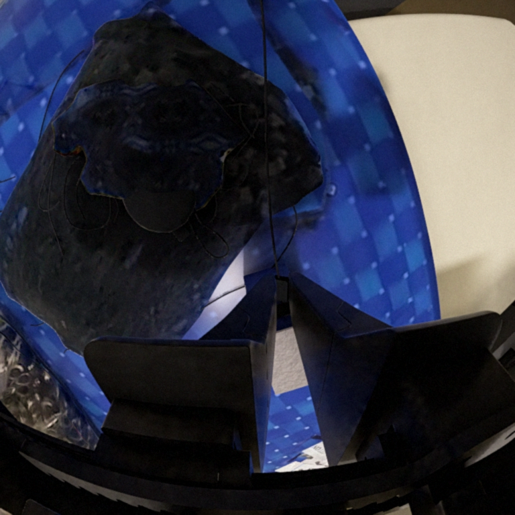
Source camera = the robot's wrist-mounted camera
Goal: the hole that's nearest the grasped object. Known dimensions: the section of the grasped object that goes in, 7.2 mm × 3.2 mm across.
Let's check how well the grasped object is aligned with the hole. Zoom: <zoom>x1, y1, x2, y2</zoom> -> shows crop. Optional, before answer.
<zoom>220, 230, 330, 340</zoom>
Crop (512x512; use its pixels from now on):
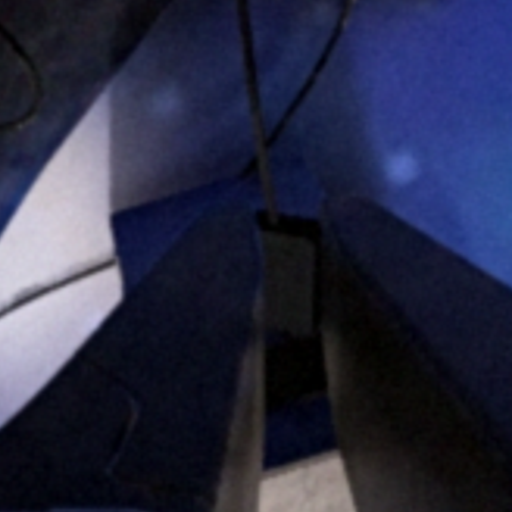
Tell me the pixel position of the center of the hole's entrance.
[292, 369]
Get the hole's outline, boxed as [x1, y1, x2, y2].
[222, 326, 366, 410]
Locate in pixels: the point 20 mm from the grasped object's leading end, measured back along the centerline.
[284, 130]
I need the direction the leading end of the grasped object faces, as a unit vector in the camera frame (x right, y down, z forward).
[0.04, 0.90, 0.43]
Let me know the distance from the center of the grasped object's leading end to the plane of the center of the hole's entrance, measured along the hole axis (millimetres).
4.7
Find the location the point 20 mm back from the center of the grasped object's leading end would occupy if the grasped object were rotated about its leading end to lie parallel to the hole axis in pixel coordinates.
[230, 132]
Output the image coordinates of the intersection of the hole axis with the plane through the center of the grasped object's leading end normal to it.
[281, 328]
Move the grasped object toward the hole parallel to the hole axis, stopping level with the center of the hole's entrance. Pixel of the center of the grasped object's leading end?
[293, 367]
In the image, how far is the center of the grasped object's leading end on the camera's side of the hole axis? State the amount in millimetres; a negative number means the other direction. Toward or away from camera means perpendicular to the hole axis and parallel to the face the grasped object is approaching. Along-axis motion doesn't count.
-0.2
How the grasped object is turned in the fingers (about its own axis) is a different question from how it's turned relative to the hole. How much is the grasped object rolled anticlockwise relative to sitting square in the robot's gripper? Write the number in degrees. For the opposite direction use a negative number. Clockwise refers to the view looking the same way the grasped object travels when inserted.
-26
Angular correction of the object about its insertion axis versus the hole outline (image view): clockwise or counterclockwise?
counterclockwise
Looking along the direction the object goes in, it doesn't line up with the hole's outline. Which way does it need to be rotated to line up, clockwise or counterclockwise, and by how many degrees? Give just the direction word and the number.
counterclockwise 33
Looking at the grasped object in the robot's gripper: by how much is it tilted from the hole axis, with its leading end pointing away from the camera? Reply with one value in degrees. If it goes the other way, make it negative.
4
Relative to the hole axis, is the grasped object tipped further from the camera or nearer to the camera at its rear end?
nearer
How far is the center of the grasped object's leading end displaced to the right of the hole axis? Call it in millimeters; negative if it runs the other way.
0.2
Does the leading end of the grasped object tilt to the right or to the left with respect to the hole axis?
left
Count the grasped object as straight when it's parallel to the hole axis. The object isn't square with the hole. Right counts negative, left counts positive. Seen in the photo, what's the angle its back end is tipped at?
-13°
